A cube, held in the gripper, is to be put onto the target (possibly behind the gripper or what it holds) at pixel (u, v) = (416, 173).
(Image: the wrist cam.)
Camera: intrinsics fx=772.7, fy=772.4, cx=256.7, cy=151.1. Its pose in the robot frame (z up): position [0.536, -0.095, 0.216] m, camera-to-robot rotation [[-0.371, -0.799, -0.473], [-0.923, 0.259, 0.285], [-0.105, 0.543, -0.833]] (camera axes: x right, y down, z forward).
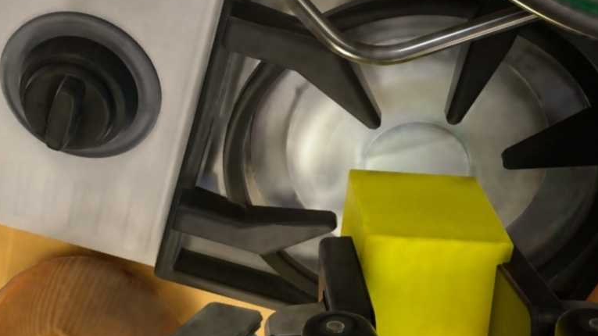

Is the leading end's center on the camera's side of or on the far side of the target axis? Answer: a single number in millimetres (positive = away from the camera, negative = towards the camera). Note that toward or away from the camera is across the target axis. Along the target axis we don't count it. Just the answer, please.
-17.9
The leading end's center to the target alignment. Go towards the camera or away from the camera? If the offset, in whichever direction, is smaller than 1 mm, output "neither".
away
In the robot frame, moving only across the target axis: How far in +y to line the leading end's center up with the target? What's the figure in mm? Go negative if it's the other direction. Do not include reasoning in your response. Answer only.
-1.4
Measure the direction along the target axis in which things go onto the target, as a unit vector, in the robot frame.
[0.00, 0.00, -1.00]
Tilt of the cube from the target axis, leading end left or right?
left
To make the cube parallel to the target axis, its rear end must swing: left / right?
left
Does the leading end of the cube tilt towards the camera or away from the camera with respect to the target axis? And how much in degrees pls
6 degrees away
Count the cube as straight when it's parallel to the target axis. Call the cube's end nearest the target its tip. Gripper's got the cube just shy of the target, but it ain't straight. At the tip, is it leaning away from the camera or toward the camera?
Away
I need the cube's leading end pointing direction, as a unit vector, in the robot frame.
[-0.08, 0.15, -0.99]
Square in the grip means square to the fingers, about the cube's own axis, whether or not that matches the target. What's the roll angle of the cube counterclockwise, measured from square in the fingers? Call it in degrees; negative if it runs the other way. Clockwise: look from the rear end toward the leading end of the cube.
-5
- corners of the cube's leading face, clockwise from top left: (349, 167), (476, 175), (453, 281), (334, 274)
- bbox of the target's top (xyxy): [367, 131, 467, 212]
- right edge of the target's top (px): (468, 168)
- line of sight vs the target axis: 35 degrees
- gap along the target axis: 47.4 mm
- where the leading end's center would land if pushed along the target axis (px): (394, 123)
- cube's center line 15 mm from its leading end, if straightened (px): (406, 269)
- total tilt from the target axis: 10 degrees
